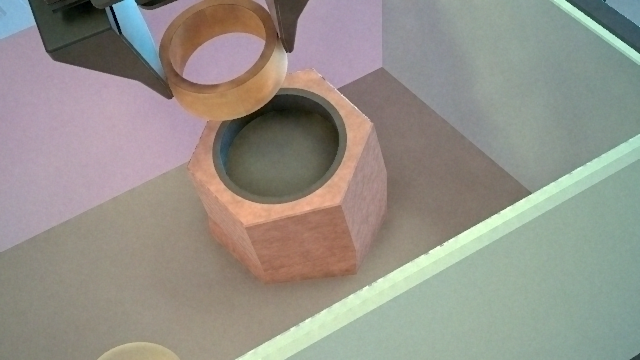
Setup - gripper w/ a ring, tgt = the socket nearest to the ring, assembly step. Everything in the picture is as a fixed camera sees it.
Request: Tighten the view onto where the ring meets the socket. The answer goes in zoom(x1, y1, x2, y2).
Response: zoom(110, 0, 380, 270)
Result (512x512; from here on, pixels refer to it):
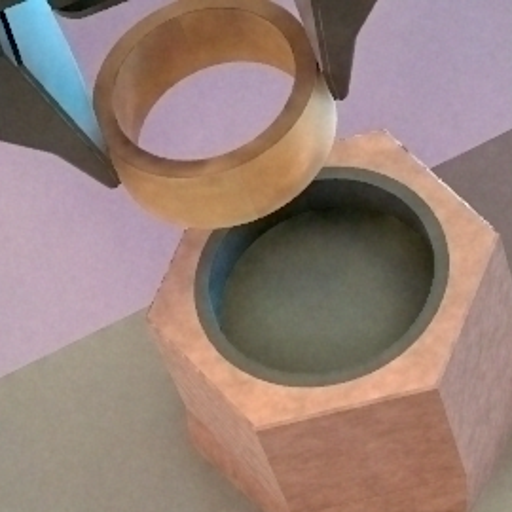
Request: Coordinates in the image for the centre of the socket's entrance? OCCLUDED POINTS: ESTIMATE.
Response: (320, 274)
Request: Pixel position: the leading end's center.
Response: (226, 135)
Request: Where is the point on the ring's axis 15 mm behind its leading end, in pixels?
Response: (204, 85)
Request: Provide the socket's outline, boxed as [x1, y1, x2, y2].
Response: [209, 178, 434, 374]
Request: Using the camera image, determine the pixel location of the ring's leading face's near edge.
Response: (257, 220)
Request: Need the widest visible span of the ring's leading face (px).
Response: 228 px
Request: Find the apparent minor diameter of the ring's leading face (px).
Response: 176 px
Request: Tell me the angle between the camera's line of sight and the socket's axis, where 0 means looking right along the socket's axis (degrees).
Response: 34.0 degrees
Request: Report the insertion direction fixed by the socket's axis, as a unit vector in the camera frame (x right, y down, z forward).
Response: [0.17, 0.51, 0.84]
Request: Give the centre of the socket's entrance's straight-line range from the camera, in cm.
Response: 56.0 cm
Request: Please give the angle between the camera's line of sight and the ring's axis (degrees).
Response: 39.5 degrees
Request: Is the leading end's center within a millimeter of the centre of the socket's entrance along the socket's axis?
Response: no
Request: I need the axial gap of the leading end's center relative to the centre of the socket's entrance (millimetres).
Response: 27.0 mm
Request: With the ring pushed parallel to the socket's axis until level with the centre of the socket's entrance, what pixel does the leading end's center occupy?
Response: (258, 217)
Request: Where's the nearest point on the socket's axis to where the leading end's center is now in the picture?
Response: (291, 193)
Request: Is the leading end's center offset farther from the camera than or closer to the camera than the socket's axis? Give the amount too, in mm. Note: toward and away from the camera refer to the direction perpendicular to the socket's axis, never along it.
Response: farther, 16.9 mm
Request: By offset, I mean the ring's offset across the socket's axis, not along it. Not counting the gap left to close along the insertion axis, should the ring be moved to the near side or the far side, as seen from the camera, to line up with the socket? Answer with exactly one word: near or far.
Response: near
